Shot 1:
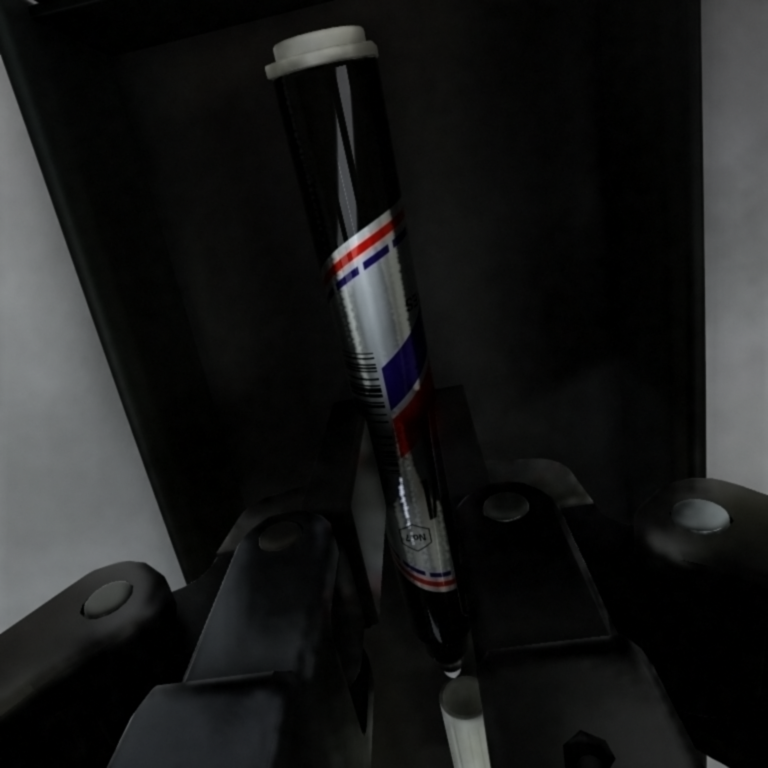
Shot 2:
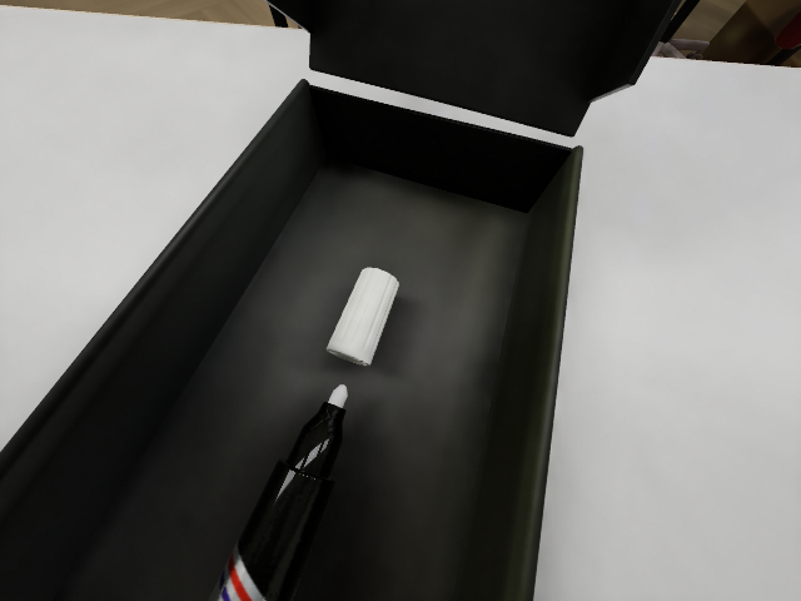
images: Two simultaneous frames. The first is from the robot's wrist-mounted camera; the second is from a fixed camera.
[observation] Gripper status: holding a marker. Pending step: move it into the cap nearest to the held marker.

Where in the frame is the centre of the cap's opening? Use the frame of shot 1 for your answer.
(465, 694)

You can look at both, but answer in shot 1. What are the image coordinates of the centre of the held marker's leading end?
(453, 675)

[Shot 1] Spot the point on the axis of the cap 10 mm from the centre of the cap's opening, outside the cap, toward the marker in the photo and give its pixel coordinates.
(459, 664)

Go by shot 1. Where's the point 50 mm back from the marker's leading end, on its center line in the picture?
(421, 524)

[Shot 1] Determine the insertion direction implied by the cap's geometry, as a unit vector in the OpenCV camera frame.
[0.19, 0.93, 0.30]

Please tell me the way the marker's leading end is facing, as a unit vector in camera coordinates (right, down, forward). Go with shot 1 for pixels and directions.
[0.19, 0.87, 0.45]

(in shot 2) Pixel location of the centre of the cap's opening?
(347, 358)

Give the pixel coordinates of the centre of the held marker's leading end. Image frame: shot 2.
(344, 384)

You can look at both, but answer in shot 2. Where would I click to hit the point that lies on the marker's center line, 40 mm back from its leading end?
(262, 573)

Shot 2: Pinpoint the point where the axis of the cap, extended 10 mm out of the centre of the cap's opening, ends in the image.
(333, 392)

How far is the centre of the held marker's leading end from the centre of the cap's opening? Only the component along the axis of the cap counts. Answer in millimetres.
7.1 mm

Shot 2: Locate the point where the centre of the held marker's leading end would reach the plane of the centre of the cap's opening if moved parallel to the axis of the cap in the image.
(353, 360)

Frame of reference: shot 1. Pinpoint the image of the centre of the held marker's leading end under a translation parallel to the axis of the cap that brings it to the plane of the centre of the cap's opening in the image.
(458, 697)

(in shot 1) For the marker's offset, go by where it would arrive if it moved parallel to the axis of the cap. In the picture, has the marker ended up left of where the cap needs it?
Yes

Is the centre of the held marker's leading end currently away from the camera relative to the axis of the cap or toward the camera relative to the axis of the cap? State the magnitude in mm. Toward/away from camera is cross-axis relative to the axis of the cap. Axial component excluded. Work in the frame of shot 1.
toward, 0.2 mm

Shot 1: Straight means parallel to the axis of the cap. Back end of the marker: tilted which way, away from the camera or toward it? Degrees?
Toward the camera, 9°

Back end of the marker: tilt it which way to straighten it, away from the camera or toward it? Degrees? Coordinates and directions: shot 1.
Away from the camera, 9°

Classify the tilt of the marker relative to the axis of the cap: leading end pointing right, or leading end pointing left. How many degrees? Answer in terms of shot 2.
right, 2°

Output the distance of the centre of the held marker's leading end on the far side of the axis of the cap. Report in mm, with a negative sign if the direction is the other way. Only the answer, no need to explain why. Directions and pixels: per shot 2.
-0.7

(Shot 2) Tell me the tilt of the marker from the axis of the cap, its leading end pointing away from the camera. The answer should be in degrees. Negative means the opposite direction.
9
